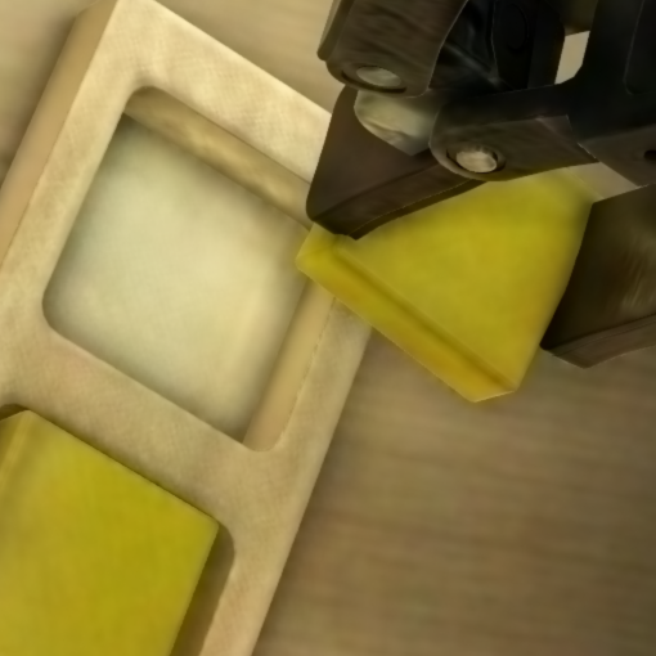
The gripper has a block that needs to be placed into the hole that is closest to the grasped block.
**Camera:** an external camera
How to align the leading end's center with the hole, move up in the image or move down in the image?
Up
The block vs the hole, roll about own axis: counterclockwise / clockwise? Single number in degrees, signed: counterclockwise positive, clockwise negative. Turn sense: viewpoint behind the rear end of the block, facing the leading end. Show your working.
Across its leading end, its midline runs from (339, 168) to (518, 310)
Matched to the hole, that would run from (335, 178) to (522, 300)
So it's rolled about 6° clockwise
Final answer: -6
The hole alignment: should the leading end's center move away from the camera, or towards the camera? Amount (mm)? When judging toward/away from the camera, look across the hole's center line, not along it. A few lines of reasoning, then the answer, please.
Leading end at (430, 240), hole at (205, 267)
Gap along the axis ≈ 21.4 mm
Pushed straight in, it lands at (345, 275)
Its miss has a component of 125.7 px away from the camera
Scale that way ≈ 6.05 px/mm
Offset = 125.7 / 6.05 = 20.8 mm
Final answer: Towards, 20.8 mm
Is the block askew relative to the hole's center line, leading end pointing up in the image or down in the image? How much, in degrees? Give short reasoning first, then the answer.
Leading end at (430, 240)
10 mm back along its center line: (472, 225)
If it were straight, that would be at (471, 223)
The difference has a component of 2.5 px down in the image
At about 7.63 px/mm, that's 2.5 / 7.63 = 0.3 mm
Its rear end leans asin(0.3 / 10) = 2° that way, so its leading end points up in the image
Final answer: Up, 2°
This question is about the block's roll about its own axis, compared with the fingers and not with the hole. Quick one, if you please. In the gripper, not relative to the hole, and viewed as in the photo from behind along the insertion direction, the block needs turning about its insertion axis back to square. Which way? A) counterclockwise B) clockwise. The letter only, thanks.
A
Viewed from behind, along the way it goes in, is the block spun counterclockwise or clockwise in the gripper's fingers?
clockwise
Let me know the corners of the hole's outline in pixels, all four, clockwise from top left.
(137, 73), (366, 218), (272, 462), (33, 318)
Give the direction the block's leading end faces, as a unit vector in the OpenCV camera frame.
[-0.49, 0.22, 0.85]
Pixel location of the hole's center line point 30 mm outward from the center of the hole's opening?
(320, 215)
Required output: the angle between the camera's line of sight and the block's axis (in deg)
36°
